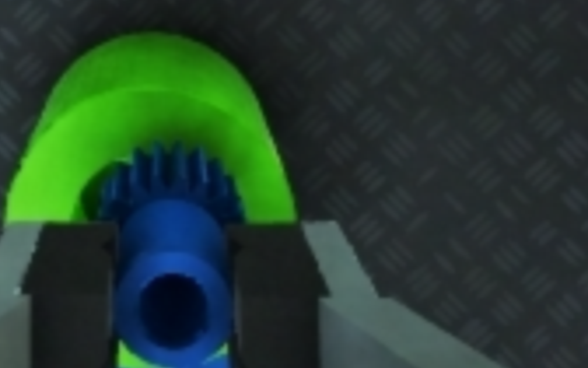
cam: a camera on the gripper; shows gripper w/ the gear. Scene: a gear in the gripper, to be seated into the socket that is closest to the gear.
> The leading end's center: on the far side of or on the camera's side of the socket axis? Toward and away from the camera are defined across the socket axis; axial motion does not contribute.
Camera's side
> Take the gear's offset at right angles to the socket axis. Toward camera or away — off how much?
7.8 mm toward the camera.
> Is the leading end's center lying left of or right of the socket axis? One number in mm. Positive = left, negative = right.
-3.3
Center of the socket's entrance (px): x=149, y=232
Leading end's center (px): x=170, y=209
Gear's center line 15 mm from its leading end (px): x=172, y=279
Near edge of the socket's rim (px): x=150, y=152
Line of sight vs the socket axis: 33 degrees
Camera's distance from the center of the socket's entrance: 11.6 cm
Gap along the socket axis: 6.4 mm
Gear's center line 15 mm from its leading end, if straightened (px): x=171, y=280
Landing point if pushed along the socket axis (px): x=169, y=186
